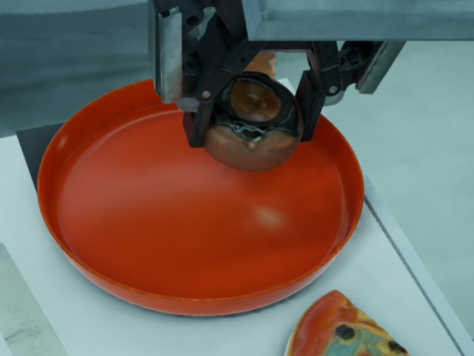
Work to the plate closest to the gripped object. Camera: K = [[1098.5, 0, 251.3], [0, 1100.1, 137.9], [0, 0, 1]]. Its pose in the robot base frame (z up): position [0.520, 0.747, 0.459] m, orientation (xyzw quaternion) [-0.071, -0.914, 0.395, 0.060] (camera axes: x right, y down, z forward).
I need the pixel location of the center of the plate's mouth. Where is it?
x=202, y=177
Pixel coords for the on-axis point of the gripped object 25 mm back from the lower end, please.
x=255, y=103
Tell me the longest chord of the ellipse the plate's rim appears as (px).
320 px
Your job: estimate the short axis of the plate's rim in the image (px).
225 px
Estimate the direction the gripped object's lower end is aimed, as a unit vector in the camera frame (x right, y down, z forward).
[-0.23, 0.64, 0.73]
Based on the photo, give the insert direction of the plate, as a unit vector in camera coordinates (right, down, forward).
[-0.05, 0.73, 0.68]
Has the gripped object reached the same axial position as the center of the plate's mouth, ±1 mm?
No
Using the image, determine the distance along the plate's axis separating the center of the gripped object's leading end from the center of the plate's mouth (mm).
23 mm
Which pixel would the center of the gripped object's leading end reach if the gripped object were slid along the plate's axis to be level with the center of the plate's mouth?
x=242, y=162
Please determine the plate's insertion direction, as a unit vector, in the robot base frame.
[0.00, 0.00, -1.00]
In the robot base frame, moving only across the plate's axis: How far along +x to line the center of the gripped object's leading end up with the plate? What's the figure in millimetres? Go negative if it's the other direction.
25
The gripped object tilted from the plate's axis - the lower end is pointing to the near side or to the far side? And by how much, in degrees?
Far side, 6°
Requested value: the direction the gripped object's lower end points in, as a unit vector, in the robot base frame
[0.16, -0.13, -0.98]
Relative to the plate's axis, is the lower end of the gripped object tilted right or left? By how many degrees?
Left, 10°
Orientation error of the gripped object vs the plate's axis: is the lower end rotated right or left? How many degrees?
Left, 10°
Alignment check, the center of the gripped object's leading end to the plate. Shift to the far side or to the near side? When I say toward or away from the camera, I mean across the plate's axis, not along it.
Near side
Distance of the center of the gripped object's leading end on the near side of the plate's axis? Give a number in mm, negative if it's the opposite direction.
-14
